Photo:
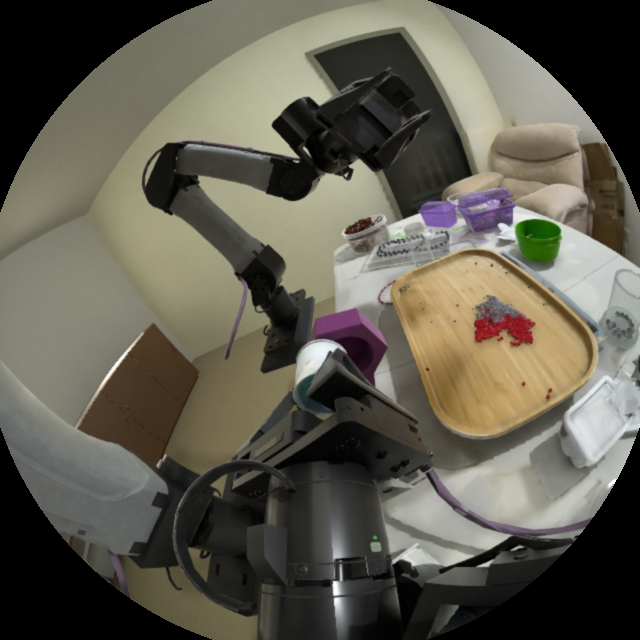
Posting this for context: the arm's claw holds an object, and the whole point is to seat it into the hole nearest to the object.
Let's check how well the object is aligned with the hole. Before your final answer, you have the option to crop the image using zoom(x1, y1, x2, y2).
zoom(260, 260, 440, 440)
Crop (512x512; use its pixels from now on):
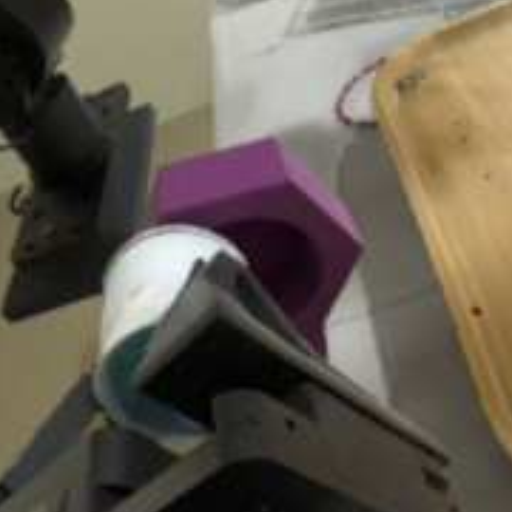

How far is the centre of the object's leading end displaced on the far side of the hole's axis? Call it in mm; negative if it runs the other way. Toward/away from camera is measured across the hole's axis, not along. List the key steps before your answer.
Leading end at (176, 288), hole at (248, 279)
Gap along the axis ≈ 3.6 mm
Pushed straight in, it lands at (176, 281)
Its miss has a component of 10.5 px toward the camera
Scale that way ≈ 2.19 px/mm
Offset = 10.5 / 2.19 = 4.8 mm
So: -4.8

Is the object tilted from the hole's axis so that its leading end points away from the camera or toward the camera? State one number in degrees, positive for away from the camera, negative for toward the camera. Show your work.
If it were straight, the object would be seen about 42° from end-on
It's seen about 36° from end-on
Its rear end leans 42 - 36 = 6° toward the camera, so its leading end points away from the camera
So: +6

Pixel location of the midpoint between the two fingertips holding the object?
(166, 323)

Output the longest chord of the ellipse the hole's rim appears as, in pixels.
153 px

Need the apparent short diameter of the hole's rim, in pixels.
113 px

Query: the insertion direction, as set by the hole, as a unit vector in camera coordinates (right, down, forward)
[-0.06, -0.53, 0.85]
